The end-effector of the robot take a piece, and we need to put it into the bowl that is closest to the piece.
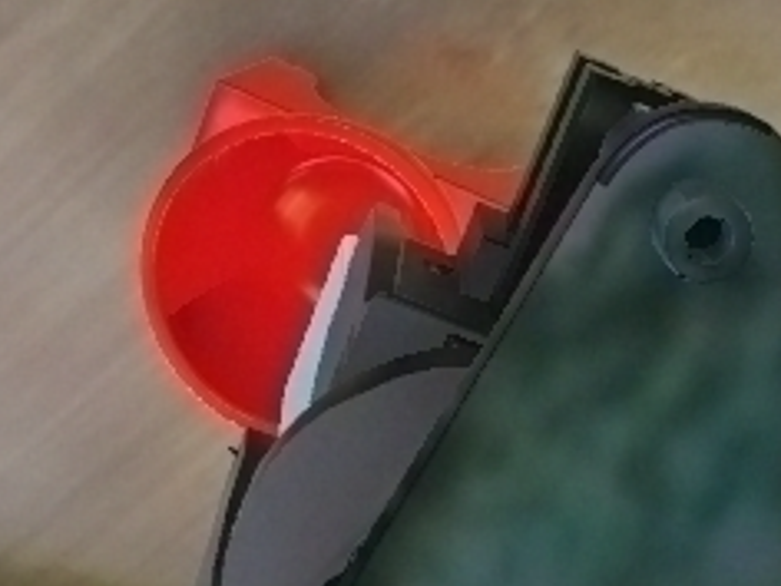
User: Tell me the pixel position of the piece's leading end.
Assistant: (401, 340)
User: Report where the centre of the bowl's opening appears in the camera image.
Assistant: (299, 285)
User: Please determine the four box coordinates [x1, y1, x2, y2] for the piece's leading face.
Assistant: [283, 230, 520, 446]
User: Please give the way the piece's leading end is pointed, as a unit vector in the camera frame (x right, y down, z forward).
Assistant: [-0.09, -0.19, 0.98]
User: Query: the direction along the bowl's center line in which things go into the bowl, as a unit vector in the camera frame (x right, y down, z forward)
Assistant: [0.18, -0.15, 0.97]
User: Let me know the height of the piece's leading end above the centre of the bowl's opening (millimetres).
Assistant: 8.3 mm
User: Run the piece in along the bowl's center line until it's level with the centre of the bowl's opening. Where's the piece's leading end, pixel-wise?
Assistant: (415, 318)
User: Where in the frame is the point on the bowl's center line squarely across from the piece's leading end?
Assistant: (279, 306)
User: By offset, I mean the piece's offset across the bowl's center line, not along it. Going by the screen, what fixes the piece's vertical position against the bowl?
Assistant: Bring it higher
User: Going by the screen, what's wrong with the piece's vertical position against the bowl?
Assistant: It's low
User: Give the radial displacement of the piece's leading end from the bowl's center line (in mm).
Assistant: 16.6 mm
